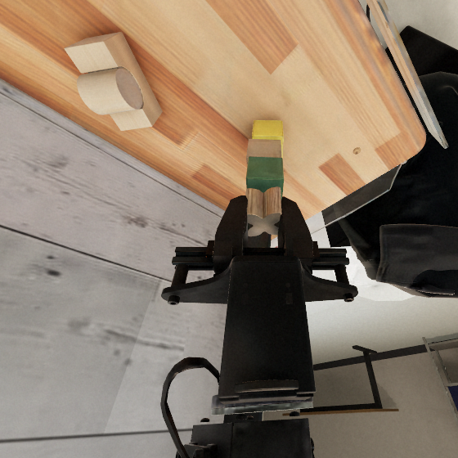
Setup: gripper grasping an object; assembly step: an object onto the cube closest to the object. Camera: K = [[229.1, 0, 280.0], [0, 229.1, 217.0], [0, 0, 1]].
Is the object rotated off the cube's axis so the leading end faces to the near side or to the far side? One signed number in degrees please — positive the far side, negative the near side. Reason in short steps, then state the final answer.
If it were straight, the object would be seen about 44° from end-on
It's seen about 45° from end-on
Its rear end leans 45 - 44 = 1° to the far side, so its leading end points to the near side
Answer: -1
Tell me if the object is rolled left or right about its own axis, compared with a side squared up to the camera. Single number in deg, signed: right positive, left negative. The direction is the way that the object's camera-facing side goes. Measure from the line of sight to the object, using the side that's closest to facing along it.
-6
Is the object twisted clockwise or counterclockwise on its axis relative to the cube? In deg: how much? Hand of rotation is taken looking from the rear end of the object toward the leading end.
6° counterclockwise
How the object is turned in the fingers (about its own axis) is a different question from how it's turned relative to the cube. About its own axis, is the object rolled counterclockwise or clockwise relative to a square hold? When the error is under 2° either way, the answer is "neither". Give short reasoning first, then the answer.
Across its leading end, its midline runs from [247, 200] to [281, 198]
Square in the fingers, that would run from [247, 198] to [281, 200]
So it's rolled about 7° counterclockwise
Answer: Counterclockwise
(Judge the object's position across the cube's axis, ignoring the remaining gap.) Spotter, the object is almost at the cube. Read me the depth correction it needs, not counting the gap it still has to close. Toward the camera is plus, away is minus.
-5.6 mm
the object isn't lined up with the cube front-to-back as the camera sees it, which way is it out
forward, toward the camera
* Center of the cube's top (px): [264, 192]
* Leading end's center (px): [264, 199]
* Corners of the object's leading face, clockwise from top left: [245, 188], [280, 186], [281, 209], [249, 211]
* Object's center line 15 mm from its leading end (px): [263, 214]
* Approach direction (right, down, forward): [-0.03, -0.75, 0.66]
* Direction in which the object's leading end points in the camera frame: [-0.03, -0.76, 0.65]
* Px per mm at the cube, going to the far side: 0.9
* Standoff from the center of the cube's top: 13.2 mm
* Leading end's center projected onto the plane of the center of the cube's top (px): [264, 187]
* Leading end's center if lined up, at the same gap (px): [264, 204]
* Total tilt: 1°
